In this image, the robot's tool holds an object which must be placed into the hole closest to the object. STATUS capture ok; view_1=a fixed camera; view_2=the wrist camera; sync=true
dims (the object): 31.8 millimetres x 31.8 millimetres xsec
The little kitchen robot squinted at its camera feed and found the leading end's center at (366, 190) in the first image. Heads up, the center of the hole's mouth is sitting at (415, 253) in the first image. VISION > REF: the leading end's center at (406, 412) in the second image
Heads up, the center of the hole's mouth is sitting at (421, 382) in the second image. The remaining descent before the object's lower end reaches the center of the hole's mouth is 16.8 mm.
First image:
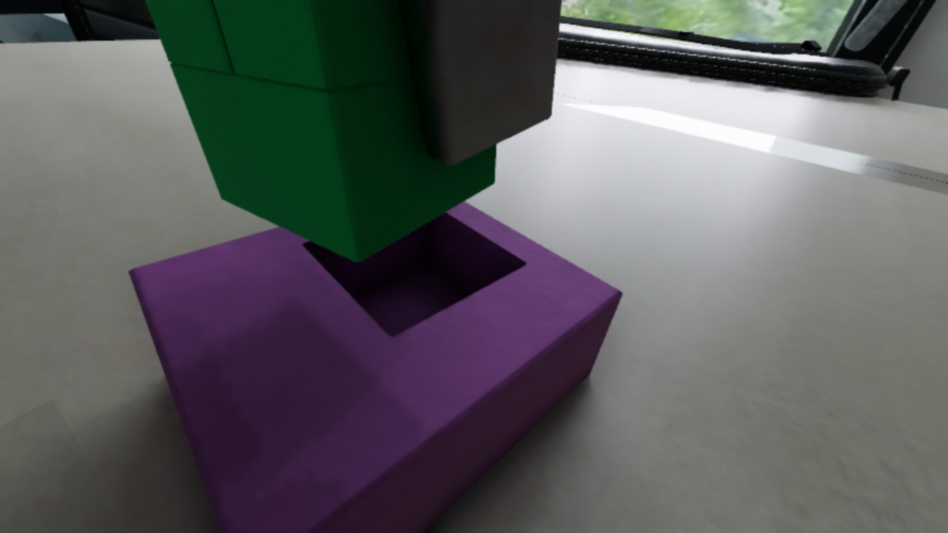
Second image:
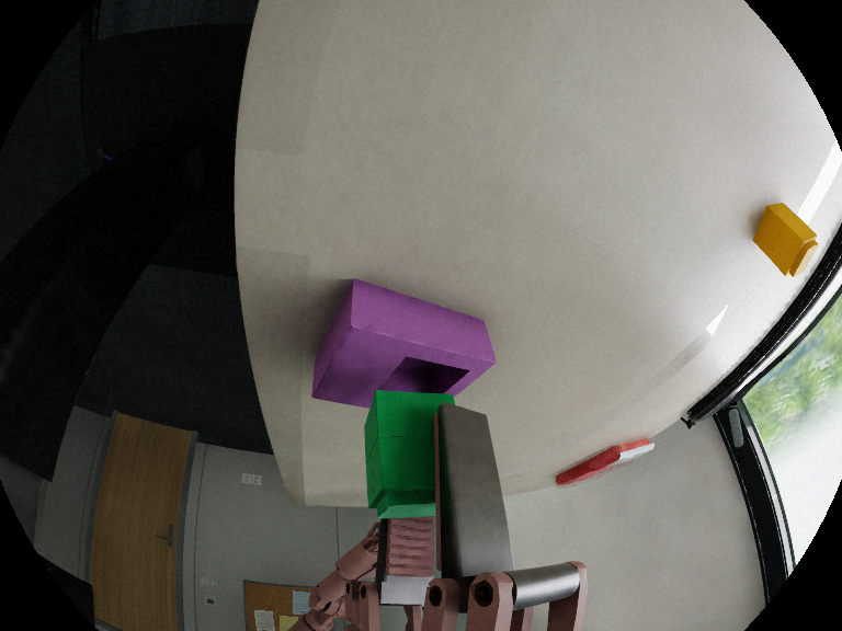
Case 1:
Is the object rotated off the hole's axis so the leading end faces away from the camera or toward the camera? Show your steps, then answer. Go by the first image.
Leading end at (366, 190)
20 mm back along its center line: (345, 55)
If it were straight, that would be at (353, 56)
The difference has a component of 1.2 px away from the camera
At about 1.24 px/mm, that's 1.2 / 1.24 = 1.0 mm
Its tail end leans asin(1.0 / 20) = 3° that way, so its leading end points toward the camera
So: Toward

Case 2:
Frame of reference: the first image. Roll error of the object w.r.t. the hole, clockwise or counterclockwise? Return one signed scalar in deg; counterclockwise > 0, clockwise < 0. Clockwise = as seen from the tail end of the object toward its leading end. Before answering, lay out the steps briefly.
Across its leading end, its midline runs from (279, 227) to (427, 164)
Matched to the hole, that would run from (267, 219) to (440, 169)
So it's rolled about 13° counterclockwise
So: 13

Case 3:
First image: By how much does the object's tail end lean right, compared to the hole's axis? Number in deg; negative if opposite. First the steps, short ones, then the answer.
Leading end at (366, 190)
20 mm back along its center line: (345, 55)
If it were straight, that would be at (353, 56)
The difference has a component of 8.7 px left
At about 7.61 px/mm, that's 8.7 / 7.61 = 1.1 mm
Its tail end leans asin(1.1 / 20) = 3° that way, so its leading end points right
So: -3

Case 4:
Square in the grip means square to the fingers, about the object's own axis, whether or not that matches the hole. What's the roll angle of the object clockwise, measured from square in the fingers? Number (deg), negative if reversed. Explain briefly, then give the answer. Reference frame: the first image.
Across its leading end, its midline runs from (279, 227) to (427, 164)
Square in the fingers, that would run from (266, 218) to (440, 169)
So it's rolled about 14° counterclockwise
So: -14

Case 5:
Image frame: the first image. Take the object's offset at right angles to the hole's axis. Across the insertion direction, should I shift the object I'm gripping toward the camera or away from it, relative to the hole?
I should shift it away from the camera.

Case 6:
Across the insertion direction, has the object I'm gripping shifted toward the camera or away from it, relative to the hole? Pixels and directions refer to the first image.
It has shifted toward the camera.
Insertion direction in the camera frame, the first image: [-0.08, 0.80, 0.59]
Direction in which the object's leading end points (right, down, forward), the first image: [-0.02, 0.83, 0.56]
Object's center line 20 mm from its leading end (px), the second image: (411, 455)
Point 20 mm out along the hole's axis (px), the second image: (426, 421)
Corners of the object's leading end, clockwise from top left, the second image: (375, 389), (453, 393), (430, 428), (364, 426)
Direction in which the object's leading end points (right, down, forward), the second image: [-0.13, -0.68, 0.72]
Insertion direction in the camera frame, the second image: [-0.11, -0.74, 0.67]
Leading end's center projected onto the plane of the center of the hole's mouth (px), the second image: (402, 378)
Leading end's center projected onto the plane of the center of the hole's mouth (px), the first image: (373, 270)
